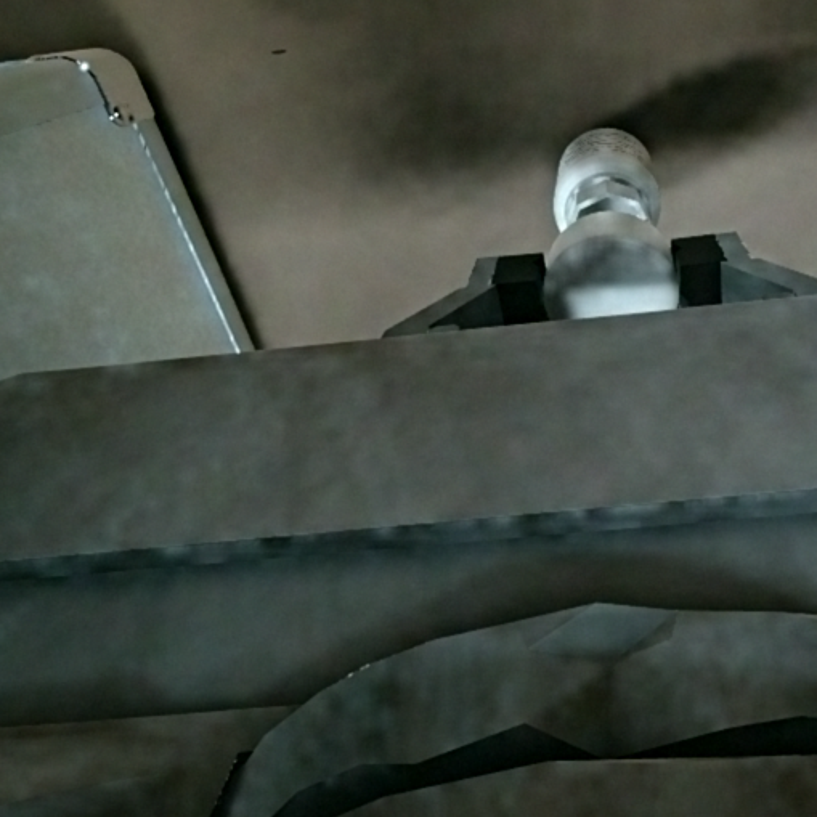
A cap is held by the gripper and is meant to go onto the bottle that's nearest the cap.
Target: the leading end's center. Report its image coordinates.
(610, 269)
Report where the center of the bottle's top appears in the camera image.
(608, 232)
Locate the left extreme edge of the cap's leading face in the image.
(547, 271)
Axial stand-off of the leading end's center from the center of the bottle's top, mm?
30 mm
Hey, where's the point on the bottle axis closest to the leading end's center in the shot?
(610, 284)
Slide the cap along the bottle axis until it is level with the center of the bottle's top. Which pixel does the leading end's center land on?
(608, 219)
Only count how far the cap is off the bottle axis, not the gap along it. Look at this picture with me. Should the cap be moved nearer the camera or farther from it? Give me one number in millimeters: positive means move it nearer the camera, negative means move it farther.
-4 mm
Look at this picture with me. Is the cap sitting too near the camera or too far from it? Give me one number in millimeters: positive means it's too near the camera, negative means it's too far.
+4 mm
